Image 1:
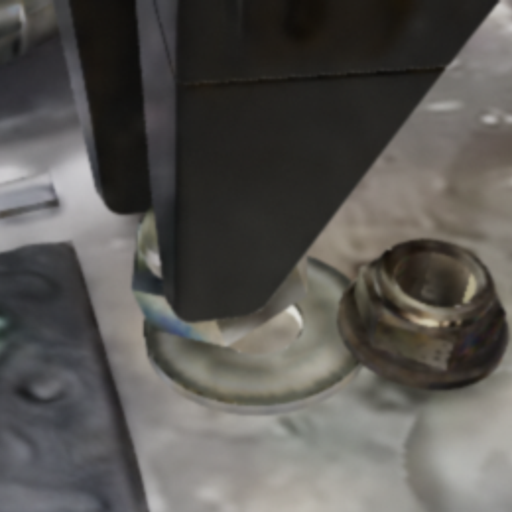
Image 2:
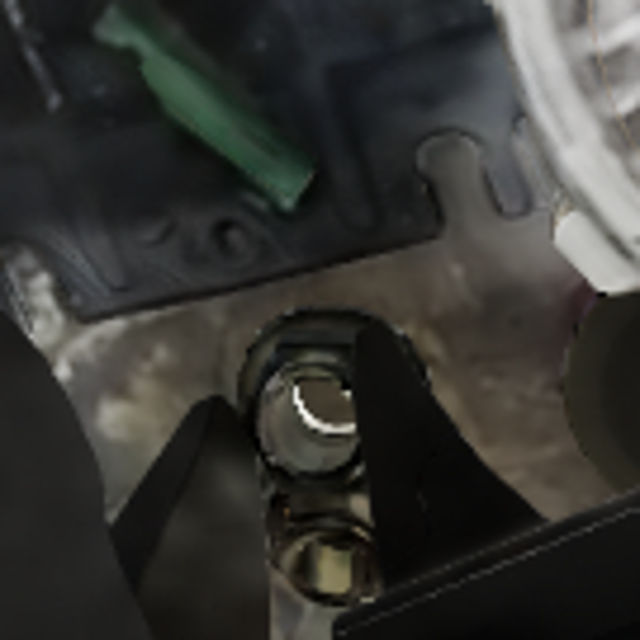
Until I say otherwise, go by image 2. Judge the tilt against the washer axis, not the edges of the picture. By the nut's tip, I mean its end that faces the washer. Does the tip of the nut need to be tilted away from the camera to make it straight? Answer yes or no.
no

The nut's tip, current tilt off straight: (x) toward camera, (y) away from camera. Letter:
y

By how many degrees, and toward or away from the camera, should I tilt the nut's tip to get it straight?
15 degrees, toward the camera.

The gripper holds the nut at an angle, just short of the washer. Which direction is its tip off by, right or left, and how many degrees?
Right, 6 degrees

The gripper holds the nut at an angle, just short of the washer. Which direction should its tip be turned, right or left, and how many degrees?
Left, 6 degrees

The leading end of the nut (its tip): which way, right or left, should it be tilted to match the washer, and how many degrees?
Left, 6°

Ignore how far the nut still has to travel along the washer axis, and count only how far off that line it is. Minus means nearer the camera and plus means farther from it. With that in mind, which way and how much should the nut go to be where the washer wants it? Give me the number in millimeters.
+3 mm

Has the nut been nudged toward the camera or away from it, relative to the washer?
Toward it
